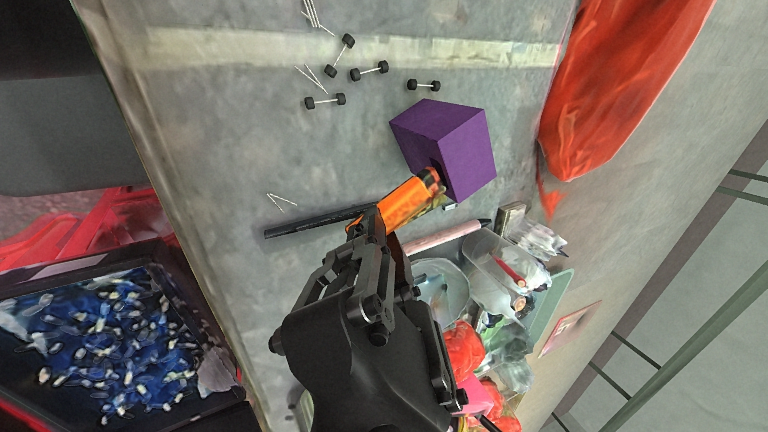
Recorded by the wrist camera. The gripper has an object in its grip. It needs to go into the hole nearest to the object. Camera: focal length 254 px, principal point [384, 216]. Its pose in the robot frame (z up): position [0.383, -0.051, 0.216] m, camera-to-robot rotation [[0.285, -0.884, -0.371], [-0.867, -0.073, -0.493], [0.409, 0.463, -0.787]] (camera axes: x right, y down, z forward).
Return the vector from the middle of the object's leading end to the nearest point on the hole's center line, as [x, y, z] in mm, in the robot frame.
[0.7, 0.7, -1.7]
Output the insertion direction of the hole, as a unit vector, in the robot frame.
[0.71, -0.70, 0.00]
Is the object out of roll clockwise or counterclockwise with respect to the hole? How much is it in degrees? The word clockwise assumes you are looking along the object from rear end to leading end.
18° counterclockwise
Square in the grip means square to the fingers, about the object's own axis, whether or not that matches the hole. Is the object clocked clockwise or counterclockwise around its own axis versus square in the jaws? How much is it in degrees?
9° counterclockwise
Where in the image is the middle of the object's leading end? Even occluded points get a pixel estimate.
[438, 177]
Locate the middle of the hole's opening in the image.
[439, 174]
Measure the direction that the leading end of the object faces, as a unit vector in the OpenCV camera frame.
[0.80, -0.60, 0.04]
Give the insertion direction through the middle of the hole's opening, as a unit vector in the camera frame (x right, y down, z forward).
[0.81, -0.58, 0.08]
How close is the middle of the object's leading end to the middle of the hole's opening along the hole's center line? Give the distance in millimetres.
2.5 mm
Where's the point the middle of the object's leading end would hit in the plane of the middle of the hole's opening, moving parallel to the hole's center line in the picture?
[441, 175]
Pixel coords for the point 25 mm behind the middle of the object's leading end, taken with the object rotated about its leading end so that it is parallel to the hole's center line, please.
[412, 195]
